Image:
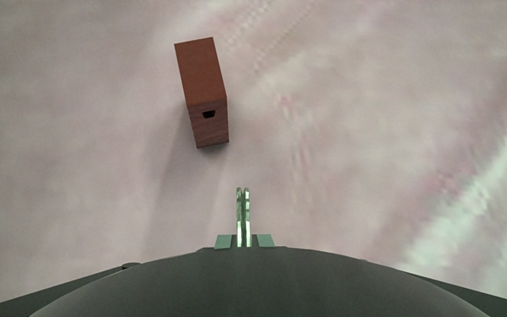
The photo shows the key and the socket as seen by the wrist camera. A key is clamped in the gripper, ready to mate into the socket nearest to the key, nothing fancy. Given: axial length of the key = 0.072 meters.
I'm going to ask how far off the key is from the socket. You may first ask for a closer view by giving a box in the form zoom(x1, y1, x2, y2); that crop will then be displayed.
zoom(120, 70, 320, 270)
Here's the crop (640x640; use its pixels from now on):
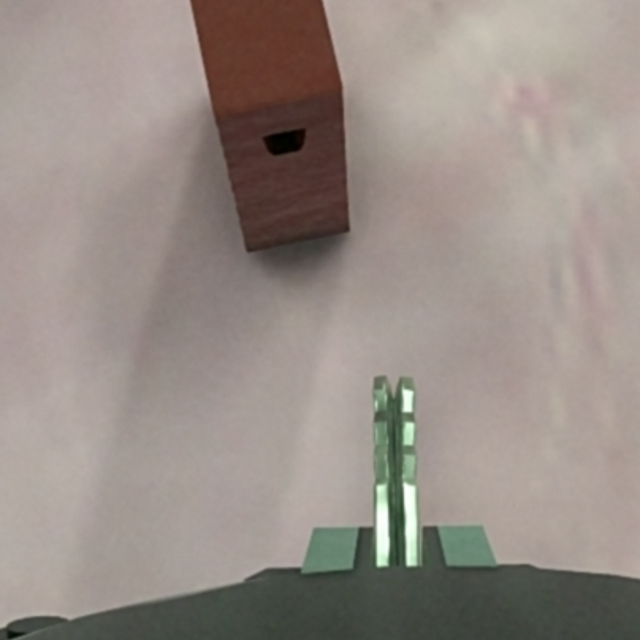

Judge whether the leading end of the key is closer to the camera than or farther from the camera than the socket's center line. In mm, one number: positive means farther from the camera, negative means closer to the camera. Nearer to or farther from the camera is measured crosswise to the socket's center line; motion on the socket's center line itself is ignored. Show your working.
Leading end at (393, 385), socket at (285, 142)
Gap along the axis ≈ 34.9 mm
Pushed straight in, it lands at (336, 140)
Its miss has a component of 8.4 px farther from the camera
Scale that way ≈ 3.03 px/mm
Offset = 8.4 / 3.03 = 2.8 mm
=> 2.8

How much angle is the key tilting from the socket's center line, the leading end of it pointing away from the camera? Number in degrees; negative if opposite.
26

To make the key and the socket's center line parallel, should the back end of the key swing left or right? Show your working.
Leading end at (393, 385)
20 mm back along its center line: (396, 515)
If it were straight, that would be at (428, 538)
The difference has a component of 27.4 px left
At about 8.26 px/mm, that's 27.4 / 8.26 = 3.3 mm
Its back end leans asin(3.3 / 20) = 9° that way, so its leading end points right
=> right

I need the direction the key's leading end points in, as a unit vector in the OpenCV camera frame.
[-0.03, -0.72, 0.69]

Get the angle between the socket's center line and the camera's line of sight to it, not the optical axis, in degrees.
66
